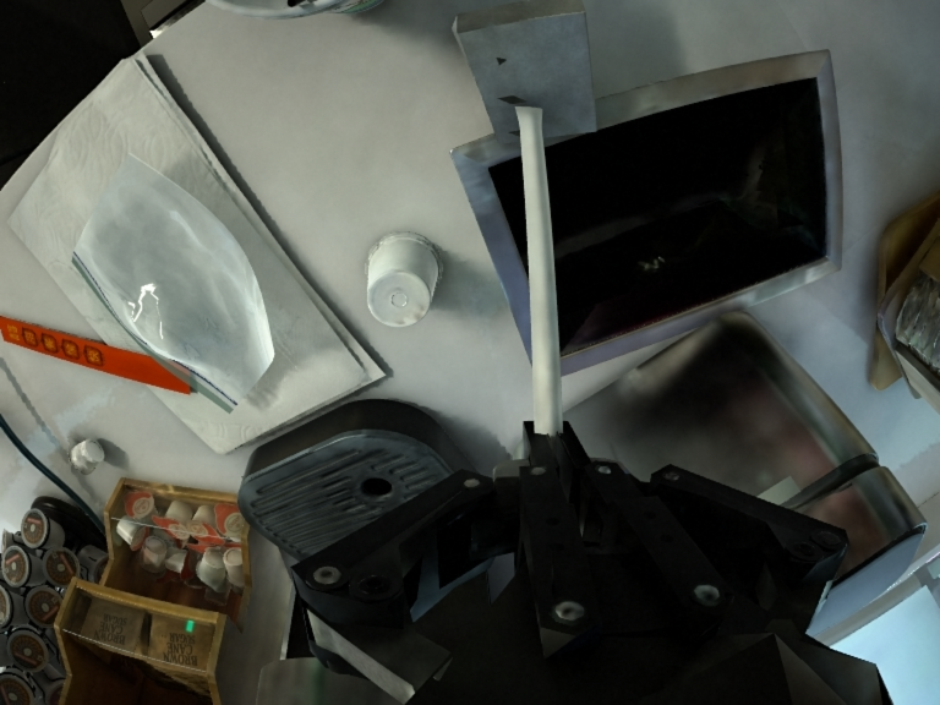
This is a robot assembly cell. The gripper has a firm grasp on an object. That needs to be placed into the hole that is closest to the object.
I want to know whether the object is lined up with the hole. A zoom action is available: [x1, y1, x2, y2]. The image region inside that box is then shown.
[480, 50, 610, 180]
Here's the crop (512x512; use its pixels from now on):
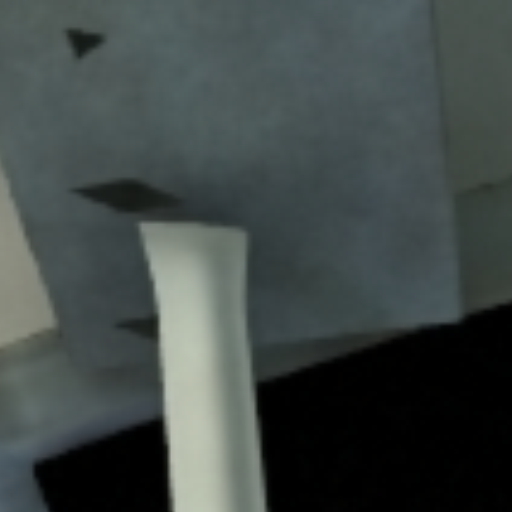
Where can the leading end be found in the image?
x=193, y=225
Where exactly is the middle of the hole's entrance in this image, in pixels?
x=129, y=196
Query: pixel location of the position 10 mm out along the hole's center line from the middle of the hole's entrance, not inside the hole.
x=135, y=254
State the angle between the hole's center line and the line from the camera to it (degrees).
44.3
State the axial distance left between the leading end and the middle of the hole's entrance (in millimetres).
5.8
